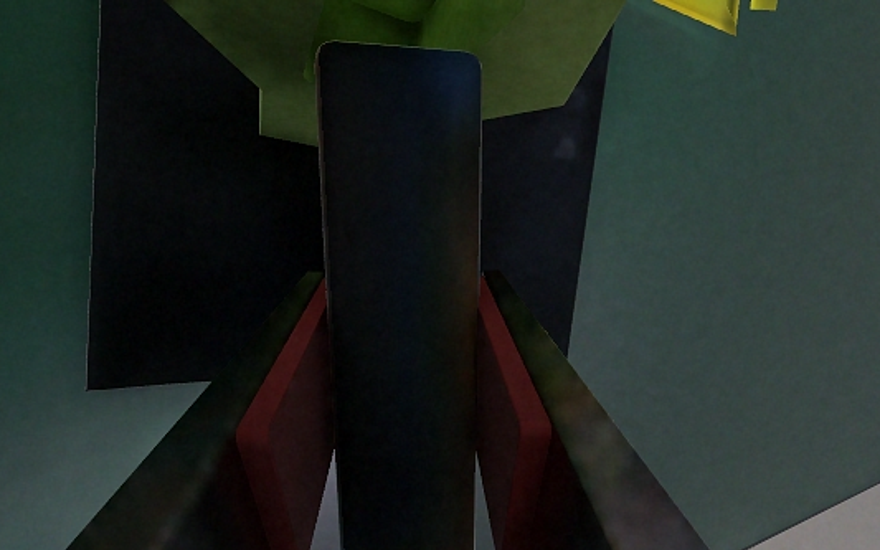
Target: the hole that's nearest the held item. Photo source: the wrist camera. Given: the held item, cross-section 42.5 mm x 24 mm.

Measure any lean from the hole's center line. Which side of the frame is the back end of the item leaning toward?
Right

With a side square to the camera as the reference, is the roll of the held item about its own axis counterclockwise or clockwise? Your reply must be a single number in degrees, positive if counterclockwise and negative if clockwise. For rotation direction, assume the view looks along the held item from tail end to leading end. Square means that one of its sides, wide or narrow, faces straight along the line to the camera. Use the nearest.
-5

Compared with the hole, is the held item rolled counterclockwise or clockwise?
Counterclockwise

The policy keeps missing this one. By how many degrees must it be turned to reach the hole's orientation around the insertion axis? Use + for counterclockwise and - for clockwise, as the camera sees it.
-15°

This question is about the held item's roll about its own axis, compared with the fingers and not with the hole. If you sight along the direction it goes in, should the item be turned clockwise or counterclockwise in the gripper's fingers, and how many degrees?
Counterclockwise, 8 degrees

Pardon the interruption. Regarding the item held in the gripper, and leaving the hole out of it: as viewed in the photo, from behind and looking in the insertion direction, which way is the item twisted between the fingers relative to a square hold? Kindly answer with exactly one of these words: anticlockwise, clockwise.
clockwise

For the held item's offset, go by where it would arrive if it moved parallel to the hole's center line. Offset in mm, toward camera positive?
-4.1 mm

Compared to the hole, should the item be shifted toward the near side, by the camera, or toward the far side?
Toward the near side, 4.1 mm.

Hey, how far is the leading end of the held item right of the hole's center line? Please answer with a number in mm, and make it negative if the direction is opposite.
0.2

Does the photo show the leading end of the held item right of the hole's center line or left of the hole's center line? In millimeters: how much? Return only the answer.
0.2 mm right

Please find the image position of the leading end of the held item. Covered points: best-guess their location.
(390, 101)

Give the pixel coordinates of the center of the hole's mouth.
(392, 48)

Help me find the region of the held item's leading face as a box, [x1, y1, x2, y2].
[314, 30, 485, 139]

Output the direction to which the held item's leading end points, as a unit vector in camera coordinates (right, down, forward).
[-0.01, -0.98, -0.17]

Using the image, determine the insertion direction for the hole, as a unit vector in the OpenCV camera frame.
[0.08, -0.99, -0.15]

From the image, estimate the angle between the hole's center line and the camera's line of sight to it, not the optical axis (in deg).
63

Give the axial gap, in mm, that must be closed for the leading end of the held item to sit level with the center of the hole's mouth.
7.0 mm

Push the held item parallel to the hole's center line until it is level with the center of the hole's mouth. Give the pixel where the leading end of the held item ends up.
(393, 61)

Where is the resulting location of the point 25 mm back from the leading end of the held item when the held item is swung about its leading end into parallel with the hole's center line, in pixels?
(382, 237)
